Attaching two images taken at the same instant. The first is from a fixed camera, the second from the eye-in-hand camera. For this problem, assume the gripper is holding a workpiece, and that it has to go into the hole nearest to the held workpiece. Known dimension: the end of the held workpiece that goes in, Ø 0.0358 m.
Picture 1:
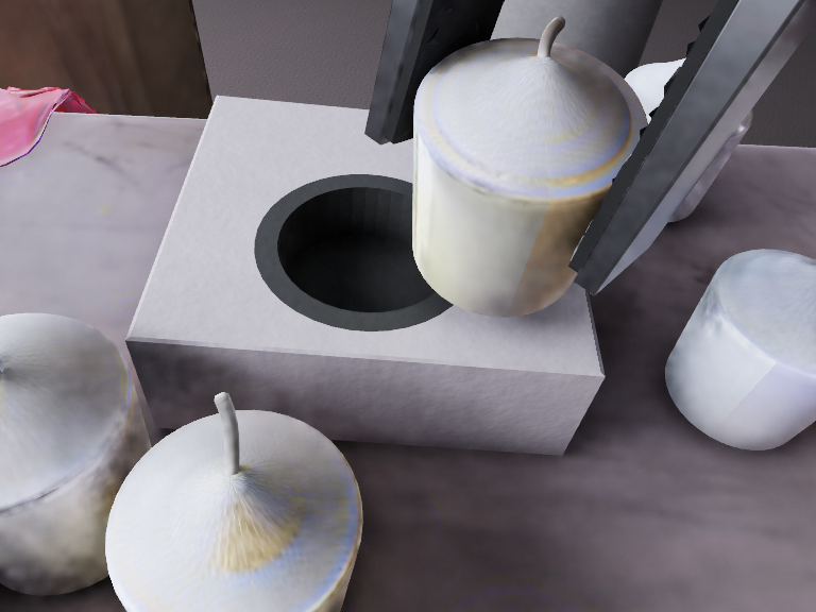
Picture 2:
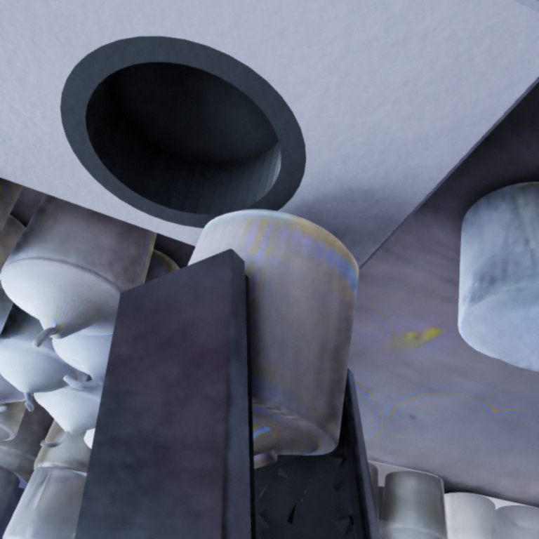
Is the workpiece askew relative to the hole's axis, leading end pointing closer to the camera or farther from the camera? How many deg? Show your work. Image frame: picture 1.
If it were straight, the workpiece would be seen about 47° from end-on
It's seen about 38° from end-on
Its tail end leans 47 - 38 = 9° closer to the camera, so its leading end points farther from the camera
Answer: 9° farther

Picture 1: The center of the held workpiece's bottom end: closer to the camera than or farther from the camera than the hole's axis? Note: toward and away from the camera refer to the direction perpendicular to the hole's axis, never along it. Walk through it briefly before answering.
Picture 1: leading end at (494, 251), hole at (367, 244)
Picture 2: leading end at (281, 251), hole at (183, 148)
Let g be the gap along the axis, d the offset away from picture 1's camera, and s the offset to the right in picture 1
s ≈ 27.2 mm
In picture 1 it looks 0.5 mm out along the axis: 0.72 g + 0.69 d - 0.09 s = 0.5
In picture 2 it looks 12.9 mm out along the axis: 0.72 g - 0.69 d + 0.08 s = 12.9
Solving: g = 9.5 mm, d = -5.6 mm
Answer: closer

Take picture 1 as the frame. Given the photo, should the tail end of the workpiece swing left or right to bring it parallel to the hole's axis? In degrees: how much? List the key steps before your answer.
Leading end at (494, 251)
30 mm back along its center line: (520, 146)
If it were straight, that would be at (526, 129)
The difference has a component of 5.8 px left
At about 5.81 px/mm, that's 5.8 / 5.81 = 1.0 mm
Its tail end leans asin(1.0 / 30) = 2° that way, so its leading end points right
Answer: 2° right
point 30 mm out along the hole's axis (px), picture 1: (375, 132)
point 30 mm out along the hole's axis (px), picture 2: (141, 267)
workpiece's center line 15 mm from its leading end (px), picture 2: (262, 313)
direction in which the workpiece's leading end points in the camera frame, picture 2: [0.26, -0.85, 0.46]
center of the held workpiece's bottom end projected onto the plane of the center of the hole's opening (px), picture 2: (287, 218)
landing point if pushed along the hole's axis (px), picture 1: (486, 282)
